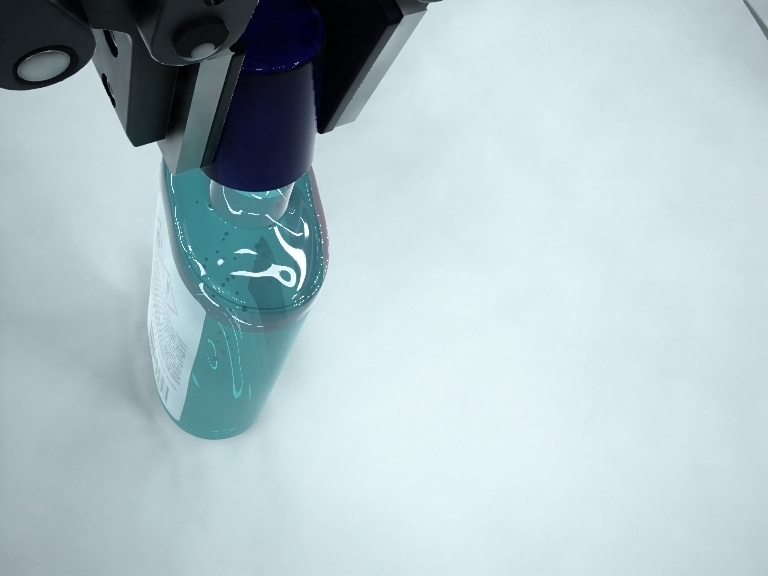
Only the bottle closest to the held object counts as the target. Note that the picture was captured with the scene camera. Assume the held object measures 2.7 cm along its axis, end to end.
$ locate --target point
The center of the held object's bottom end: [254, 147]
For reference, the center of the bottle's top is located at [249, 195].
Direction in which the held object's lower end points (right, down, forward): [-0.12, 0.58, 0.80]
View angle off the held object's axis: 45°
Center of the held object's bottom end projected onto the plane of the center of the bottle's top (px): [245, 185]
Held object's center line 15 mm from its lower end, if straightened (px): [266, 94]
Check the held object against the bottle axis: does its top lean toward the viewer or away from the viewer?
Away
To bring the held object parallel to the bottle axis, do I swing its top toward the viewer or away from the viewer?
Toward
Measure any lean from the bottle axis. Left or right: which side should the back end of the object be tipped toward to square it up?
Right
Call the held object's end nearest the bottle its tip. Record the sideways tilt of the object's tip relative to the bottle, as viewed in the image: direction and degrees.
Right, 10°
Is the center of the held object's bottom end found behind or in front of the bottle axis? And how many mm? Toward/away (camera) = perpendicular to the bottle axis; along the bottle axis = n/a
2.0 mm behind
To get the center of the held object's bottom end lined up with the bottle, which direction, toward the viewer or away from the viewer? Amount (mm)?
2.0 mm toward
